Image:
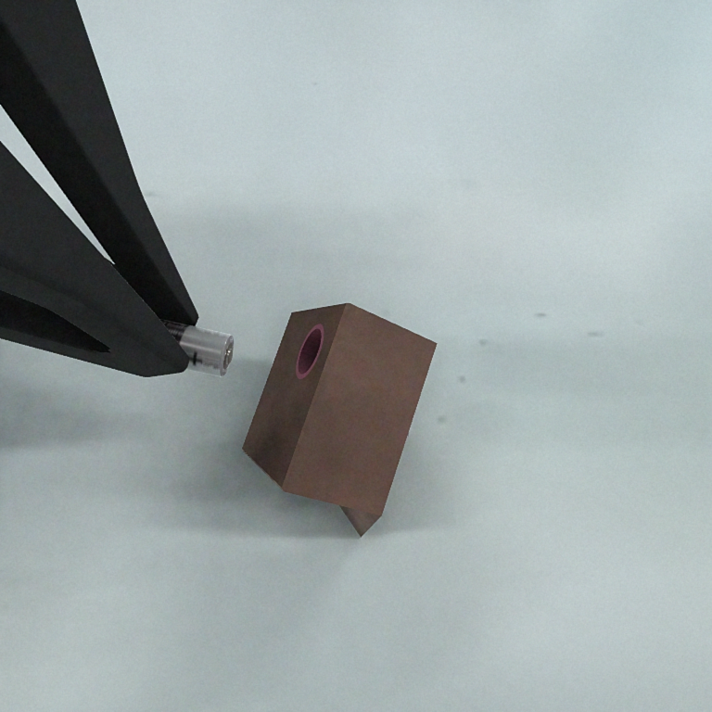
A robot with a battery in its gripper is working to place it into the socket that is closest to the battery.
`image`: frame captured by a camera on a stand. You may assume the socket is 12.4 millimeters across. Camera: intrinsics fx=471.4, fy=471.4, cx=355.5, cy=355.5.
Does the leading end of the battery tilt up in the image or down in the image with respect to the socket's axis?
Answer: Up

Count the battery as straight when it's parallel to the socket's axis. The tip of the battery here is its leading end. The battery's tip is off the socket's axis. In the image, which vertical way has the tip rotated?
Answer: Up

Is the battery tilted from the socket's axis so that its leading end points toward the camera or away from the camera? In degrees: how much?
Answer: Toward, 22°

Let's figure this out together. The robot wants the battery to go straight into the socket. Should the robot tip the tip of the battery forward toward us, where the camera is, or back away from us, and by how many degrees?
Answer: Back away from us, 22 degrees.

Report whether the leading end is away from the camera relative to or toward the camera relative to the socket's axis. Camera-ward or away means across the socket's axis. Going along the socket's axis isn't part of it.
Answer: Toward
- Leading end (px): (230, 356)
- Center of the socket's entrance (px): (309, 351)
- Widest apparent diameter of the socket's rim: 49 px
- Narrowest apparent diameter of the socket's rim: 16 px
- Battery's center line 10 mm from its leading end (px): (188, 347)
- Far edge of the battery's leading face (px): (235, 356)
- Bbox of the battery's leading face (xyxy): [223, 335, 237, 378]
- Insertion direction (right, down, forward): [0.84, 0.34, 0.41]
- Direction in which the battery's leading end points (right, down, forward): [0.97, 0.22, 0.04]
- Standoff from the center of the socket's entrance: 18.1 mm
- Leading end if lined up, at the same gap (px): (242, 324)
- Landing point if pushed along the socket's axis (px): (299, 381)
